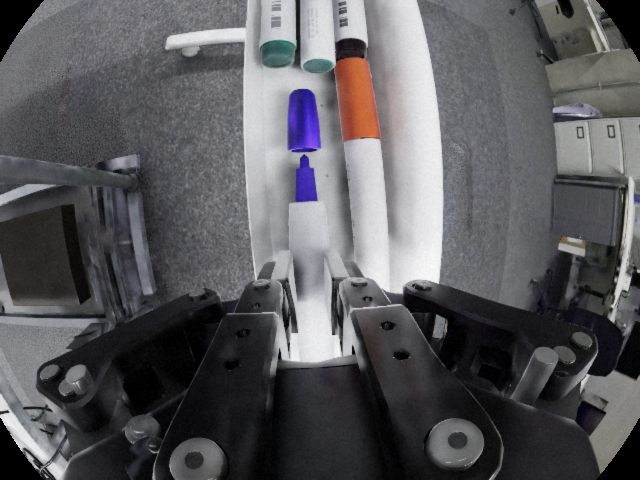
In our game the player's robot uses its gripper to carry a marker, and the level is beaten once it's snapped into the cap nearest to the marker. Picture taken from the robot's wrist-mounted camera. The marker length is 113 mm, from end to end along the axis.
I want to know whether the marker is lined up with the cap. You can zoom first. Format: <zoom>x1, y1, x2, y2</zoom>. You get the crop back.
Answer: <zoom>250, 130, 350, 230</zoom>
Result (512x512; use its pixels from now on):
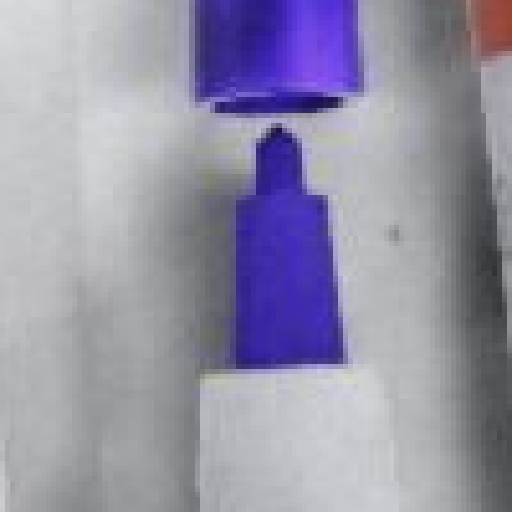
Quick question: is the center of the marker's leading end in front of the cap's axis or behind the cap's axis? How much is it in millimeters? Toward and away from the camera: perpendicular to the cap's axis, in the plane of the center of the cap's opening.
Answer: Can't tell exactly from this view: probably between 11.0 mm in front and 2.0 mm behind. I'd look again from closer, or from another side.
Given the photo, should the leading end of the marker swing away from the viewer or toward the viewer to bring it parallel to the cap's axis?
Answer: toward
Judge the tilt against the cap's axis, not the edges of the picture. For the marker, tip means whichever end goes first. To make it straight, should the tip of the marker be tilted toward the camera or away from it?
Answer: The tip should be tilted 6° toward the camera.
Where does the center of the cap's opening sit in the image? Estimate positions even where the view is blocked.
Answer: [278, 104]
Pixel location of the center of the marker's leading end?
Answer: [277, 122]
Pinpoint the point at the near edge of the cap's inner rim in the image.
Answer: [277, 93]
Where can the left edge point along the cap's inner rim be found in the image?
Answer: [209, 108]
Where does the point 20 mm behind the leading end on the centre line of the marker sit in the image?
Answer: [289, 348]
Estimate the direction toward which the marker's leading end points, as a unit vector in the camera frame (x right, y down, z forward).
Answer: [-0.06, -0.99, -0.10]
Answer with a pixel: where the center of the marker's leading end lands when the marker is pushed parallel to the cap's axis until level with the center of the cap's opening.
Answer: [276, 105]
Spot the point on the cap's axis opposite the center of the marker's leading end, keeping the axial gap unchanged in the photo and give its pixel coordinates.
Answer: [278, 122]
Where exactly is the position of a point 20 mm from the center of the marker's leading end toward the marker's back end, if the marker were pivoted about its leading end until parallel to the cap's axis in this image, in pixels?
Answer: [288, 348]
